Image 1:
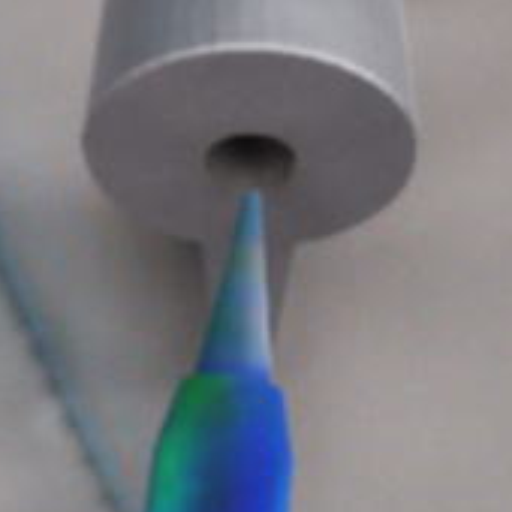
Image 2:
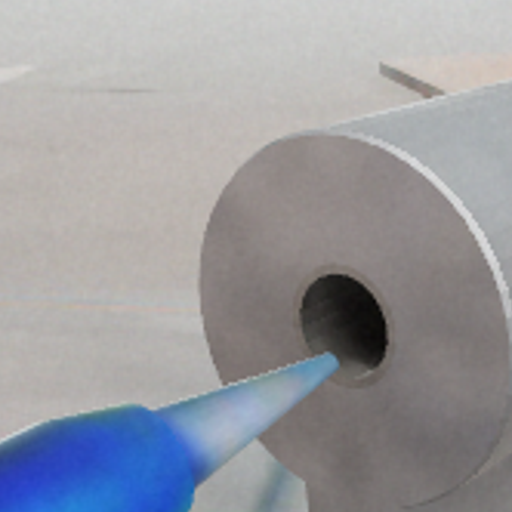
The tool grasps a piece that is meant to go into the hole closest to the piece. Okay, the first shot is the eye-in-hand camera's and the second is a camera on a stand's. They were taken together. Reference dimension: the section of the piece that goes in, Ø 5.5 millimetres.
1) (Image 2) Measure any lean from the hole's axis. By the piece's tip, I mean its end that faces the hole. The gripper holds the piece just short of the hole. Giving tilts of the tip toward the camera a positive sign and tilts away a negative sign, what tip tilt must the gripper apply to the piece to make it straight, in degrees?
-7°
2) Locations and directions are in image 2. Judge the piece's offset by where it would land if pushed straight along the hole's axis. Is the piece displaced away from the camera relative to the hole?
Yes
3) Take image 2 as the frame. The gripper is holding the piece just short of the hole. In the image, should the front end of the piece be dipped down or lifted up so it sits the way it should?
down
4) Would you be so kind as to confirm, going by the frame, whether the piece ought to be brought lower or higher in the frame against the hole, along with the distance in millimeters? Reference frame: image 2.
Higher, 2 mm
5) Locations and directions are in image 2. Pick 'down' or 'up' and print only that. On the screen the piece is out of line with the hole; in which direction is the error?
down
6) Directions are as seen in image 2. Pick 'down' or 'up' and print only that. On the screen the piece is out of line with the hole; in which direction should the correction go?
up
